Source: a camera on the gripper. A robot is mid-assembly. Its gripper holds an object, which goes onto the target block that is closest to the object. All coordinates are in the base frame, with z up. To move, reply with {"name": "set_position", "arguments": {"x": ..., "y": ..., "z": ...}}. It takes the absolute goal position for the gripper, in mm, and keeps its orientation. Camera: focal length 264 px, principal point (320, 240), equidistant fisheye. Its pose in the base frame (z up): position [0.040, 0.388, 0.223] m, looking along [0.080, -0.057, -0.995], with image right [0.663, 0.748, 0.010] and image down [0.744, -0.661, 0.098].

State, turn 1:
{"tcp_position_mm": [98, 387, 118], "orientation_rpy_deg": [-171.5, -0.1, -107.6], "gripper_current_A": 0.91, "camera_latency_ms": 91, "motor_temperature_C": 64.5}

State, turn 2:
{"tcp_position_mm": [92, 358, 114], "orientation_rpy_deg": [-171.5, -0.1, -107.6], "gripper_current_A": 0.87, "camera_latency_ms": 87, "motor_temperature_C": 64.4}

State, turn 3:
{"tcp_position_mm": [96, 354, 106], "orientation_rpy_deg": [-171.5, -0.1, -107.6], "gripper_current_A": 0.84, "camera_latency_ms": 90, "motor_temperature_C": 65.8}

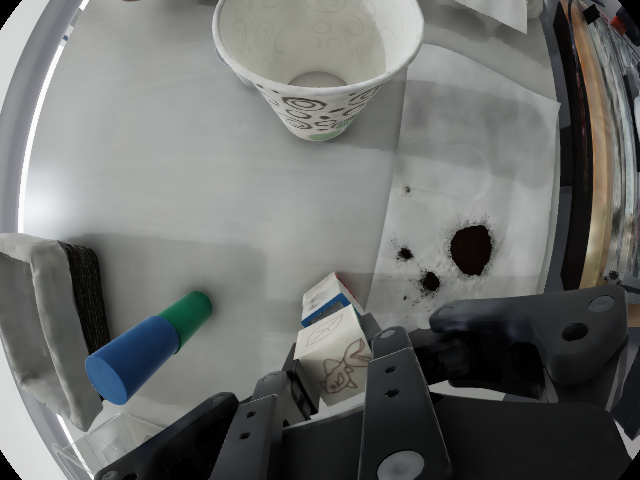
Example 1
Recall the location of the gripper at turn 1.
[98, 387, 118]

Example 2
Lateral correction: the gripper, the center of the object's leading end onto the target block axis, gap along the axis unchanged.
{"name": "set_position", "arguments": {"x": 96, "y": 354, "z": 106}}

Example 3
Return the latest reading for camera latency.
90 ms

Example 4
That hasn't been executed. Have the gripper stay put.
{"name": "set_position", "arguments": {"x": 96, "y": 354, "z": 106}}
